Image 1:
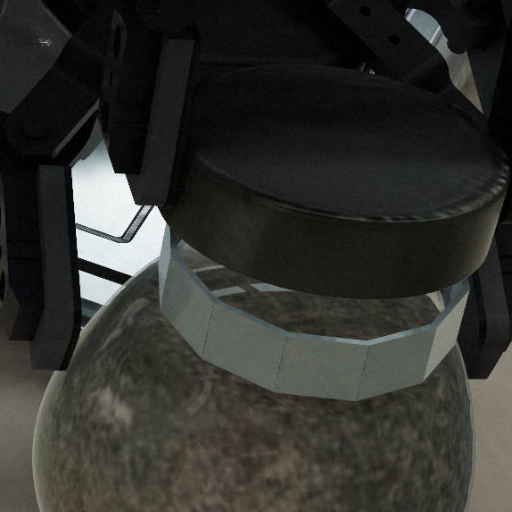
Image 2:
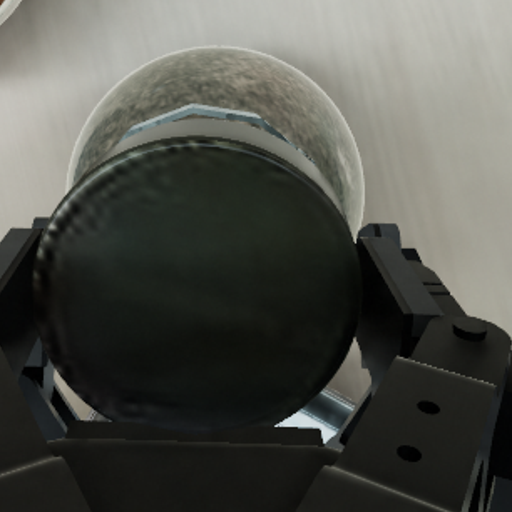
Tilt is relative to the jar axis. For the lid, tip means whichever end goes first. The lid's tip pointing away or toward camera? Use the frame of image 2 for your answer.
toward
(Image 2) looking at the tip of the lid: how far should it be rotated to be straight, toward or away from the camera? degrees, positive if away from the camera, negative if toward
+8°
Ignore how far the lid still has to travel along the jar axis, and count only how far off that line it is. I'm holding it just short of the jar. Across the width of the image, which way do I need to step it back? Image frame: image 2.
To the right.
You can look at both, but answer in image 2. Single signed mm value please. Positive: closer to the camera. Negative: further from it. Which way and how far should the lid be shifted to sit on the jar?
4.2
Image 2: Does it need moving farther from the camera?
No.
